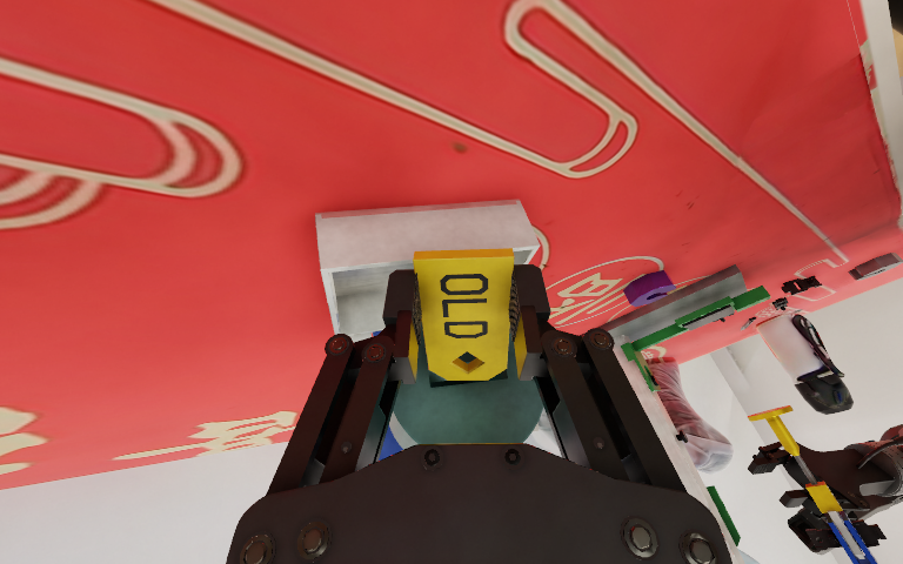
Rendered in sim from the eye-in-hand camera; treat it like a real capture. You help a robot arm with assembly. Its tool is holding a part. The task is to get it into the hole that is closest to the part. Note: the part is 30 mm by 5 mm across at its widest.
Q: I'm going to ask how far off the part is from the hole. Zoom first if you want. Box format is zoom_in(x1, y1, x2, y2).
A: zoom_in(410, 210, 660, 460)
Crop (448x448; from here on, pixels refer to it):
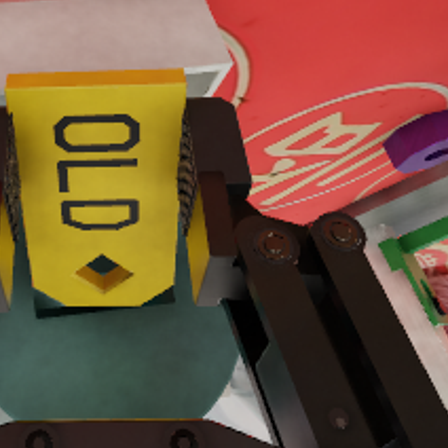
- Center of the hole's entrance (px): [104, 291]
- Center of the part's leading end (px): [103, 297]
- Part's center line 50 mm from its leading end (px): [96, 120]
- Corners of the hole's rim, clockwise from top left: [31, 280], [167, 266], [176, 302], [35, 319]
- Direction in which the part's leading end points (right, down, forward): [0.05, 0.78, 0.62]
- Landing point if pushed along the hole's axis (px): [96, 307]
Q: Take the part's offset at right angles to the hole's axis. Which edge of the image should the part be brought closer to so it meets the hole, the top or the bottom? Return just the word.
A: top
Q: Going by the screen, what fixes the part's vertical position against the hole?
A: Bring it higher
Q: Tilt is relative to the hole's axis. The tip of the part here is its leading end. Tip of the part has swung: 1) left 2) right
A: 2
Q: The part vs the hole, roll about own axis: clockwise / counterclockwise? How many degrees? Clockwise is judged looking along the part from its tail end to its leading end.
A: Clockwise, 12 degrees
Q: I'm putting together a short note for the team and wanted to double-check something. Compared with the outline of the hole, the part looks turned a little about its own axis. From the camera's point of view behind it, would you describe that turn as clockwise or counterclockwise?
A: Clockwise
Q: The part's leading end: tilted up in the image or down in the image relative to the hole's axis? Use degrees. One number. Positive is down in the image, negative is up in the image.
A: 21
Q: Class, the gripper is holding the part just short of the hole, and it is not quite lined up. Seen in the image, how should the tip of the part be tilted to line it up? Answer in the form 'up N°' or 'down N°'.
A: up 21°
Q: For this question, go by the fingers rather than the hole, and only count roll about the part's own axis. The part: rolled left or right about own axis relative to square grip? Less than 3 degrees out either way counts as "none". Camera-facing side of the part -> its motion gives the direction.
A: none
